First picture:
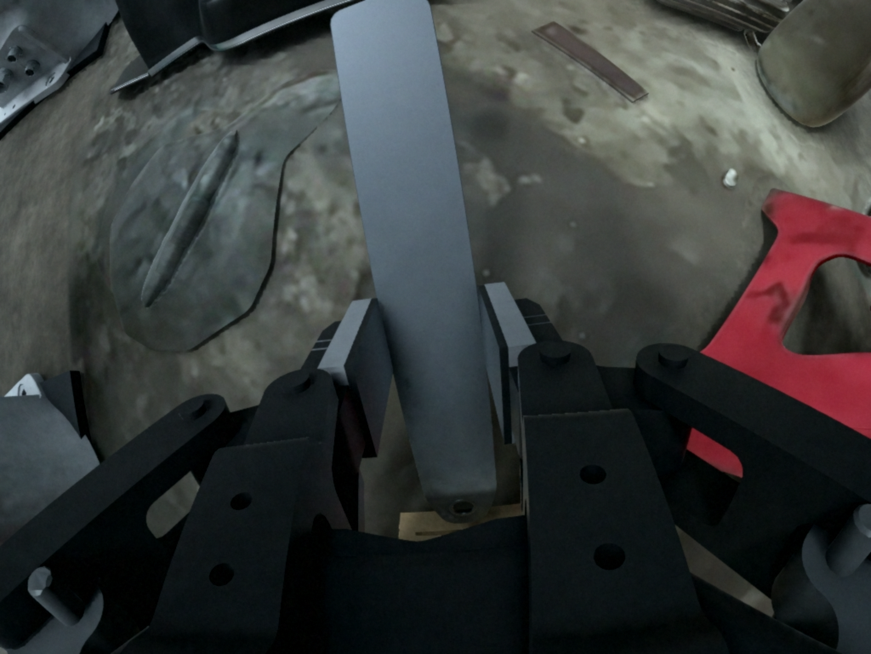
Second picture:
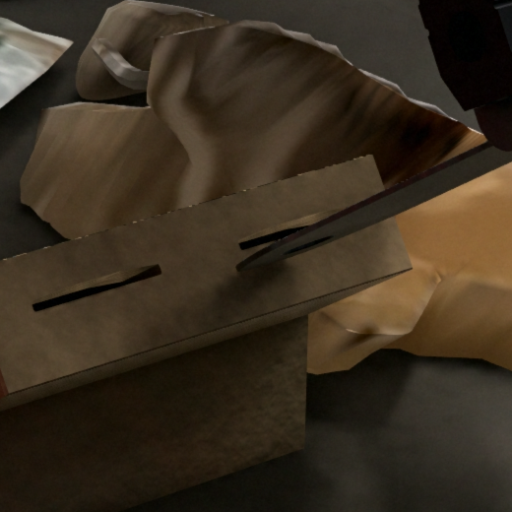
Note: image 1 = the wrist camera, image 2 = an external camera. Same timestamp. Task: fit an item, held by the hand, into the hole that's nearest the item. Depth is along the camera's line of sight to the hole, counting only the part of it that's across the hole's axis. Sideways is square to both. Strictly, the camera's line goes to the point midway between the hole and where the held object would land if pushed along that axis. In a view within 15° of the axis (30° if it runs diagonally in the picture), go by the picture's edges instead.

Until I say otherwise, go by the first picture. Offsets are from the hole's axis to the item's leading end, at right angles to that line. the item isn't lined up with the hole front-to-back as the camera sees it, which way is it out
back, away from the camera
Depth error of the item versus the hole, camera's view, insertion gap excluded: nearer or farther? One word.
farther
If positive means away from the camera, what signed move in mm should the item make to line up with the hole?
-3.4 mm
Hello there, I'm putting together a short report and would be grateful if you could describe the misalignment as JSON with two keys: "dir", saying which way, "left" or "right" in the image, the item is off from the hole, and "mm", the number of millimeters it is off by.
{"dir": "right", "mm": 8.7}
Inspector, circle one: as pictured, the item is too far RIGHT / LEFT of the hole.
Right
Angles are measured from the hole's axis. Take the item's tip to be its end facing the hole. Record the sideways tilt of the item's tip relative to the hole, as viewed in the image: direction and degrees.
Right, 3°
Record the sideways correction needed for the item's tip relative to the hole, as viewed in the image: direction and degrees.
Left, 3°
